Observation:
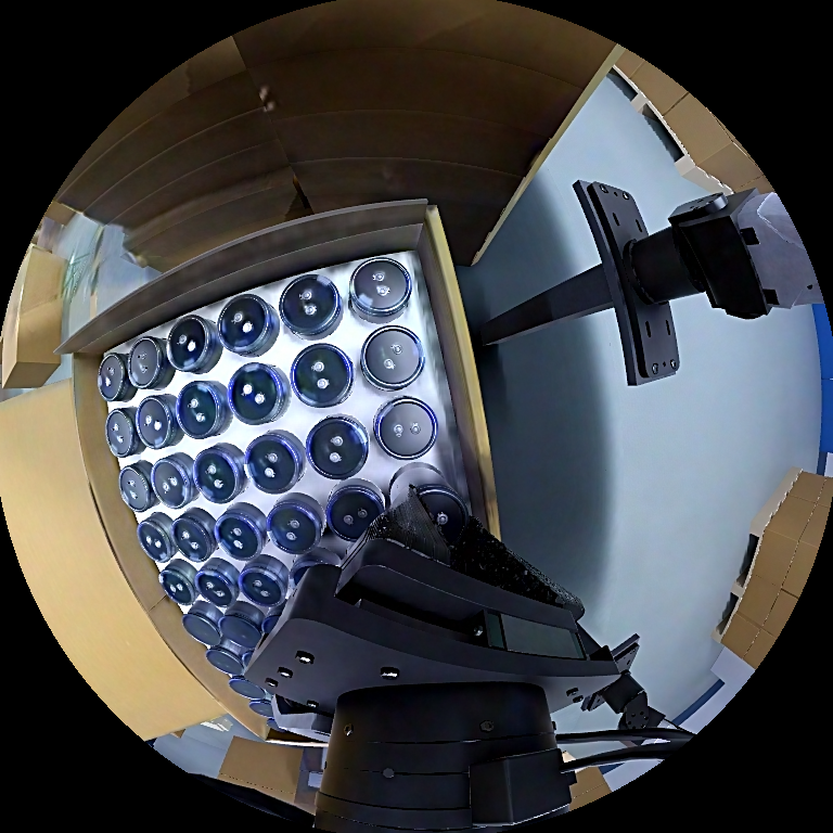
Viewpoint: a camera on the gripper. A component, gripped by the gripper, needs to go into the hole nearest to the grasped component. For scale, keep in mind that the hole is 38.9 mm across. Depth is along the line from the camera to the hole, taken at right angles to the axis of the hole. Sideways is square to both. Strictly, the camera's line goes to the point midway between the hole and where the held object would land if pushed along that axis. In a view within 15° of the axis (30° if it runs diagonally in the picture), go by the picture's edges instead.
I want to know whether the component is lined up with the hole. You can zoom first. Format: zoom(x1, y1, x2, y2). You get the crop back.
zoom(350, 440, 460, 550)
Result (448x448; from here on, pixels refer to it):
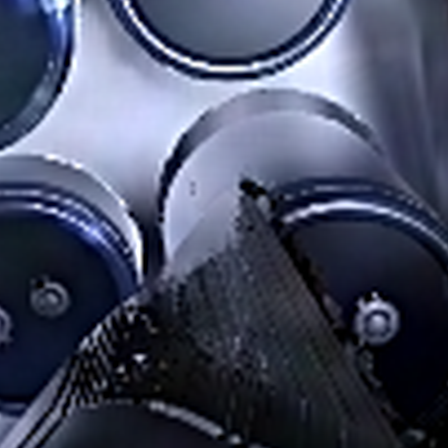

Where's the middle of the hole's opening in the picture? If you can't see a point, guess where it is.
(275, 202)

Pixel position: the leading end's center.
(280, 224)

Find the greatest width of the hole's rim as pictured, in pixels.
233

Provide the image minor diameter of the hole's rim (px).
213

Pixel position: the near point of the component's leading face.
(230, 121)

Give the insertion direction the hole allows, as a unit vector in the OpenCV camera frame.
[-0.16, -0.09, 0.98]

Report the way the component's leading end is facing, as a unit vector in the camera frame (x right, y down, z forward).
[-0.14, -0.03, 0.99]

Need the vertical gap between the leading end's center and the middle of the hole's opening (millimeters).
9.1

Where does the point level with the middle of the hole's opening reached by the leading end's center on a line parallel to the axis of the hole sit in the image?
(271, 205)
